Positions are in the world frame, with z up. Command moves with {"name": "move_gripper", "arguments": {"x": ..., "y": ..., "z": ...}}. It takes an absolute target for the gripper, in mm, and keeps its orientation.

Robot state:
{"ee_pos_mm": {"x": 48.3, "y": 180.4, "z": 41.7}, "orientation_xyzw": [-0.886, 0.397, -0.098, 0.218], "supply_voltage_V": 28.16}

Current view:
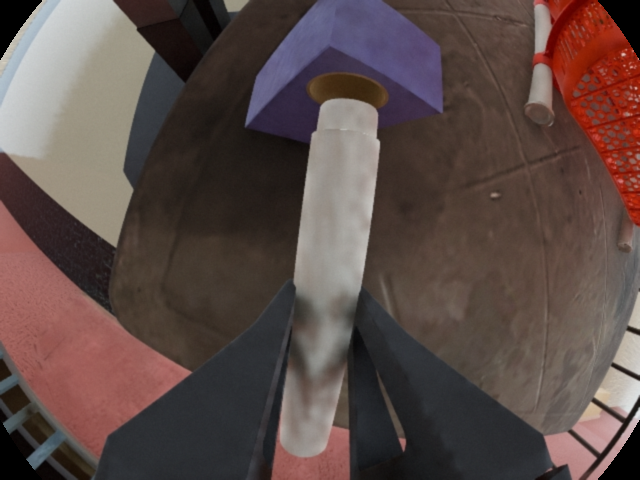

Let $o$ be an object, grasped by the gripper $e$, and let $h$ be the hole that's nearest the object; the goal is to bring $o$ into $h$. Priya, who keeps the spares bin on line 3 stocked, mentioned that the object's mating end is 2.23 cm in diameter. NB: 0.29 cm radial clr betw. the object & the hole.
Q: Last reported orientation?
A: [-0.886, 0.397, -0.098, 0.218]
